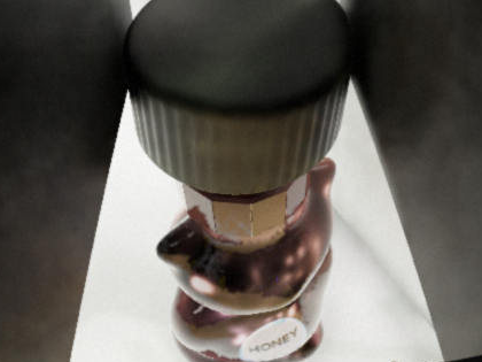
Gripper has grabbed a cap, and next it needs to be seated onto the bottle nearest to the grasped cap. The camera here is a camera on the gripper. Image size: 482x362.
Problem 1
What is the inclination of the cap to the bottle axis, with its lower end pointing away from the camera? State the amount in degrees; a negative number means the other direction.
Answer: 1
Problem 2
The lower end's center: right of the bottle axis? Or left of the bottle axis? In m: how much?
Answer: Right, 0.0001 m
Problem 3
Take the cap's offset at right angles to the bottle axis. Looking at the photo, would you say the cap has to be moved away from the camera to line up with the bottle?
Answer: Yes
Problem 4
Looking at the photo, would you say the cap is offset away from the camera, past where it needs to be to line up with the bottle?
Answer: No
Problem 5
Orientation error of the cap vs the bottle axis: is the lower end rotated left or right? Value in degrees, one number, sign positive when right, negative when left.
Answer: -1
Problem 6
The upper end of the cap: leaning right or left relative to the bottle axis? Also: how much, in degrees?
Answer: Right, 1°
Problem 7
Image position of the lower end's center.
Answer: [238, 107]
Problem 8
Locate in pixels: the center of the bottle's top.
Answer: [240, 145]
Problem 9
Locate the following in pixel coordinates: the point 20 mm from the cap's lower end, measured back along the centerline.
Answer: [236, 25]
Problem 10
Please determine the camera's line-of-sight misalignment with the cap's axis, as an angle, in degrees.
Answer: 40°
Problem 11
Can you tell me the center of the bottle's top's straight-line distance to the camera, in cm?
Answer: 13.9 cm
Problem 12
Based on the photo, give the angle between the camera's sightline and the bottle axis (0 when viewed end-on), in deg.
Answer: 38°
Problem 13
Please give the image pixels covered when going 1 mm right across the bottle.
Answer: 4.2
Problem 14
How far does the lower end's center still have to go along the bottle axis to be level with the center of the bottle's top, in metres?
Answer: 0.0308 m
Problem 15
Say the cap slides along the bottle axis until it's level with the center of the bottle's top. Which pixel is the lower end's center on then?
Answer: [243, 197]
